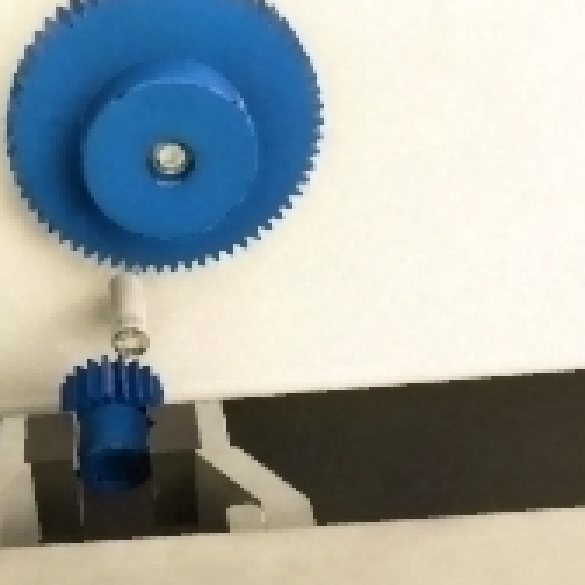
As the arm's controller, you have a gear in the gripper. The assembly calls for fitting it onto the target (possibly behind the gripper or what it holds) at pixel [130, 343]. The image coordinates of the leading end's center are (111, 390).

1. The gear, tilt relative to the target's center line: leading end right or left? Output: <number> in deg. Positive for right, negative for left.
0.7
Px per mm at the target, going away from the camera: 3.9
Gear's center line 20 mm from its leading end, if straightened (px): (115, 455)
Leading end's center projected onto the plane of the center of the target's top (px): (110, 379)
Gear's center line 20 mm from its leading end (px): (115, 467)
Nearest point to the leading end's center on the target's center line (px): (132, 354)
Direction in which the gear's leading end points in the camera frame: [-0.03, -0.68, 0.73]
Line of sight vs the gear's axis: 48.2°
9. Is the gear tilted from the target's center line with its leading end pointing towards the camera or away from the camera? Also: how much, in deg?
Towards, 9.0°
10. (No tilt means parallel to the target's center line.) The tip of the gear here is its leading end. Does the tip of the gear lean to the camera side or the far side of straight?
It leans to the camera side, by 9.0°.
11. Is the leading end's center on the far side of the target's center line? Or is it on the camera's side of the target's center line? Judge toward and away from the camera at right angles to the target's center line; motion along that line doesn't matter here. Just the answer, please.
Far side
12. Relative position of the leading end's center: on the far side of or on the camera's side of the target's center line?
Far side
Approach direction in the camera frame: [-0.02, -0.56, 0.83]
